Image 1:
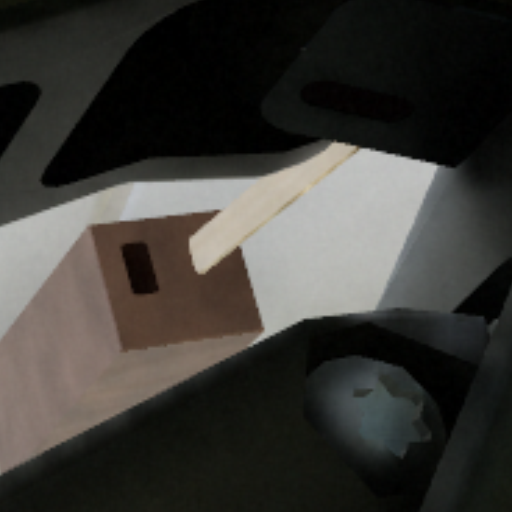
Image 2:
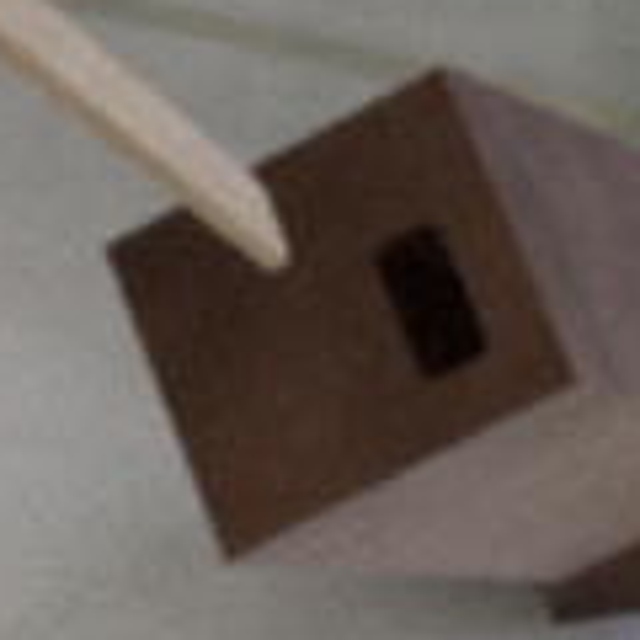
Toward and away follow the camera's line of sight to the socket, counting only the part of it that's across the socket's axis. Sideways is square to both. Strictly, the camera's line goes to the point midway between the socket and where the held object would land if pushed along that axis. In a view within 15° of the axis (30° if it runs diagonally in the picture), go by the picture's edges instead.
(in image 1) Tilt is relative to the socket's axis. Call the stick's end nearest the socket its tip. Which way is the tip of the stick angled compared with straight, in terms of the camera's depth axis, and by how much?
Away from the camera, 10.0°

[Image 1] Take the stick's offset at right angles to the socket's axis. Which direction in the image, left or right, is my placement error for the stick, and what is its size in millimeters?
Right, 4.5 mm
